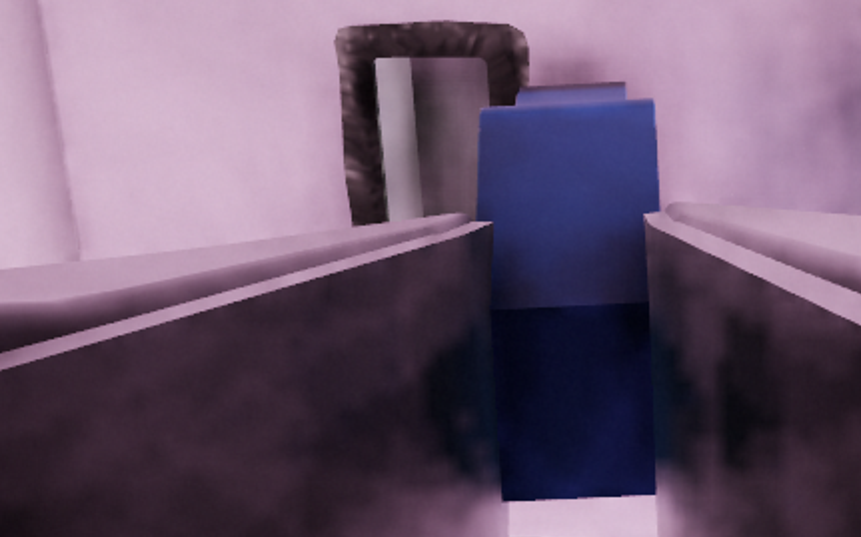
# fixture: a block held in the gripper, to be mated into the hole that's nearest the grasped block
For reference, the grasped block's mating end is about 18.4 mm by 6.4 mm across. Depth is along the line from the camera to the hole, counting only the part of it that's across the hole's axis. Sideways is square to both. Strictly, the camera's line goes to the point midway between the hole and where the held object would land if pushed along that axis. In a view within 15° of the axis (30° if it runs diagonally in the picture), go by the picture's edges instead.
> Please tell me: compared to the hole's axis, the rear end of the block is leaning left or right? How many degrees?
Right, 3.6°
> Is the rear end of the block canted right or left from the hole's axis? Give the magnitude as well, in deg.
Right, 3.6°
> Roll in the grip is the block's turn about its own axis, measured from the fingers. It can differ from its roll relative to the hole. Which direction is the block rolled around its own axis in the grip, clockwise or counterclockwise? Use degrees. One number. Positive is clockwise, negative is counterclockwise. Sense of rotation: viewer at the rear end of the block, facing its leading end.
-0.7
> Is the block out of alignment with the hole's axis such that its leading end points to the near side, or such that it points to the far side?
Far side
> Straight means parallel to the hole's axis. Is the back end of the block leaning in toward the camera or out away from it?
toward
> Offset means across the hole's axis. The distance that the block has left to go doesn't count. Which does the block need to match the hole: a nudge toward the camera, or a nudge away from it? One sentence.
It needs a nudge away from the camera.
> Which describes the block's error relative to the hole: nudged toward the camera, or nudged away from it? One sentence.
It's nudged toward the camera.
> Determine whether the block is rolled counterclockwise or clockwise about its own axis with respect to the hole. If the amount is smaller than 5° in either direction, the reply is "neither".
neither
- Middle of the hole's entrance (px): (440, 200)
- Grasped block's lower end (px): (580, 231)
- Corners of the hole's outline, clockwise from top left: (370, 56), (487, 56), (506, 337), (395, 335)
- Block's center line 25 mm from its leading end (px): (575, 391)
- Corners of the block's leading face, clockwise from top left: (517, 87), (625, 81), (641, 370), (537, 375)
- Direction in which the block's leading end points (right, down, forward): [0.02, -0.26, 0.96]
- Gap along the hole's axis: 4.2 mm
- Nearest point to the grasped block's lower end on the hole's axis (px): (426, 227)
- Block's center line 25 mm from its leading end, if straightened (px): (517, 446)
